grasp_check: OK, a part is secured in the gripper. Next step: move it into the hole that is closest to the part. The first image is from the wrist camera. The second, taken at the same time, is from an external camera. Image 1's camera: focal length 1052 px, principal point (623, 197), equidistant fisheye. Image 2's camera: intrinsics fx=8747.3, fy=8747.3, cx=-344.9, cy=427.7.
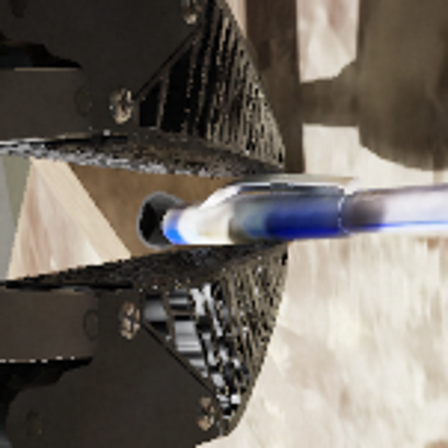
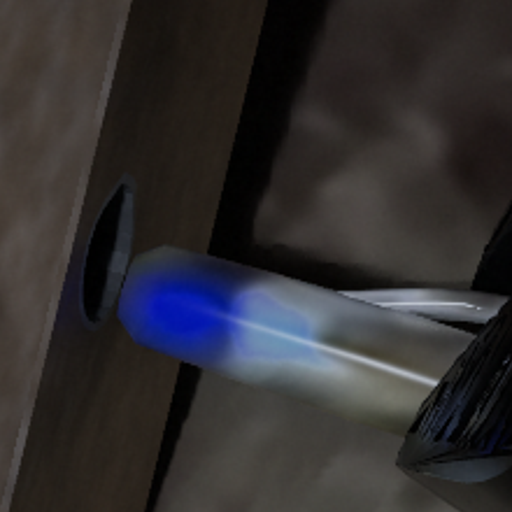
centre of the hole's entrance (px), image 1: (163, 222)
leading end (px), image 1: (175, 223)
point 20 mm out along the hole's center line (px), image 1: (200, 220)
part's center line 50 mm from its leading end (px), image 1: (321, 215)
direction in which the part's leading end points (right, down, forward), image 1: [-0.83, 0.05, 0.56]
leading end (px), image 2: (127, 285)
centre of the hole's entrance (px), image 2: (107, 258)
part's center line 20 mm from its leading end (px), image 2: (377, 367)
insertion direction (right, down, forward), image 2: [-0.92, -0.23, 0.31]
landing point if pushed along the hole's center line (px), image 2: (108, 281)
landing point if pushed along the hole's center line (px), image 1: (173, 223)

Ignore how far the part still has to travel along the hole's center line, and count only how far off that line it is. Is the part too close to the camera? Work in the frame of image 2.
No.

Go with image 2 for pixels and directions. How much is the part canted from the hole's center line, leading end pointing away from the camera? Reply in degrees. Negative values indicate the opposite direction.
-8

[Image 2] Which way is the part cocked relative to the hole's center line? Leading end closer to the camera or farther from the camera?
closer

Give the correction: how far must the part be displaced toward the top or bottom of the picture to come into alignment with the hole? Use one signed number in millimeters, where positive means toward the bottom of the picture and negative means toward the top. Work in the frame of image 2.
-1.7 mm

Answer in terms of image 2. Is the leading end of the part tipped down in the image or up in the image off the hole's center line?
up

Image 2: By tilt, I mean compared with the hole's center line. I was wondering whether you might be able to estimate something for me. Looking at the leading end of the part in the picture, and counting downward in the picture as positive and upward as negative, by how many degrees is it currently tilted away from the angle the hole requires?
-5°

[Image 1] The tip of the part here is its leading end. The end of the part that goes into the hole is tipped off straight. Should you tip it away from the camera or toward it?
away

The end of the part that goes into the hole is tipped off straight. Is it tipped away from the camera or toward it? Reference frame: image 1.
toward
